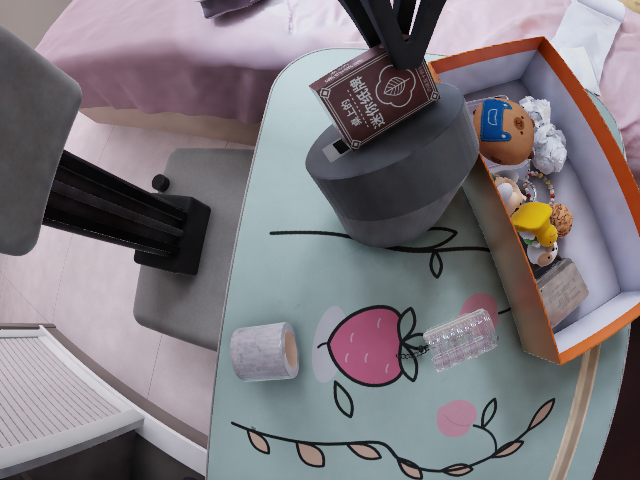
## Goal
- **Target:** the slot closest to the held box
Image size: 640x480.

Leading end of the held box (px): [391, 119]
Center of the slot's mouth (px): [379, 122]
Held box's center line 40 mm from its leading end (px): [361, 60]
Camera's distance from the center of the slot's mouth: 20.7 cm
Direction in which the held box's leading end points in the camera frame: [0.50, 0.62, 0.61]
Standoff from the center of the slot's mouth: 2.8 mm
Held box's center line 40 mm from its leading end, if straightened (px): [359, 59]
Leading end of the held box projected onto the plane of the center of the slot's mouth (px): [393, 123]
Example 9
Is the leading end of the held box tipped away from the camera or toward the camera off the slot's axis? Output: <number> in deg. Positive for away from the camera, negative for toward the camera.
4
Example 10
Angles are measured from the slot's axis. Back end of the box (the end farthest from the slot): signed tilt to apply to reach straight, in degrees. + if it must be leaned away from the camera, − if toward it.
4°
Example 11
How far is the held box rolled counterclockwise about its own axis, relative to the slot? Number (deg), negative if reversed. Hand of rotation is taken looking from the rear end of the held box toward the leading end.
1
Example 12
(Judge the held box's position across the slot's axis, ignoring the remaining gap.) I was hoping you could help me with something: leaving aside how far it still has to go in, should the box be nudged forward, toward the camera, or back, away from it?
back
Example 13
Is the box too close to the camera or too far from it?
Too close
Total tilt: 4°
